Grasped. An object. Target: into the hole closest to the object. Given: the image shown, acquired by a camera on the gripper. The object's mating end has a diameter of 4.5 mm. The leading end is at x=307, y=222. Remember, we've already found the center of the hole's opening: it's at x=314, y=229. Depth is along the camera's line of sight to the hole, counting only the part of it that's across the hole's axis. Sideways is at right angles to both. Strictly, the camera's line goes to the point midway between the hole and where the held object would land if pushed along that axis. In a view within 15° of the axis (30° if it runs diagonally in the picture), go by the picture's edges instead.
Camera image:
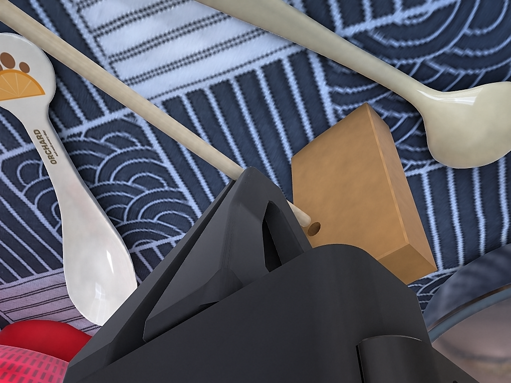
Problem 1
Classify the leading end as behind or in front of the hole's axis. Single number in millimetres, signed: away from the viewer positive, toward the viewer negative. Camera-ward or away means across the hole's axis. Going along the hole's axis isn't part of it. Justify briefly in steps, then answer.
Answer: Leading end at x=307, y=222, hole at x=314, y=229
Gap along the axis ≈ 4.0 mm
Pushed straight in, it lands at x=314, y=228
Its miss has a component of 0.2 px away from the viewer
Scale that way ≈ 1.67 px/mm
Offset = 0.2 / 1.67 = 0.1 mm
So: 0.1
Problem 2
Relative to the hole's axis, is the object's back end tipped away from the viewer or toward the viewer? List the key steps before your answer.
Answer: If it were straight, the object would be seen about 55° from end-on
It's seen about 50° from end-on
Its back end leans 55 - 50 = 5° toward the viewer, so its leading end points away from the viewer
So: toward
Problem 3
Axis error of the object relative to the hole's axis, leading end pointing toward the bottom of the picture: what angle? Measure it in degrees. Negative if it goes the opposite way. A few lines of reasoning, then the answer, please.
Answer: Leading end at x=307, y=222
50 mm back along its center line: x=199, y=147
If it were straight, that would be at x=201, y=135
The difference has a component of 10.1 px toward the bottom of the picture
At about 3.35 px/mm, that's 10.1 / 3.35 = 3.0 mm
Its back end leans asin(3.0 / 50) = 3° that way, so its leading end points toward the top of the picture
So: -3
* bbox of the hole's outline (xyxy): [307, 222, 320, 236]
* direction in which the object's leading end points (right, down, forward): [0.69, 0.48, 0.54]
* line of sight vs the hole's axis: 54 deg
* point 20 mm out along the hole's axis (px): x=276, y=198
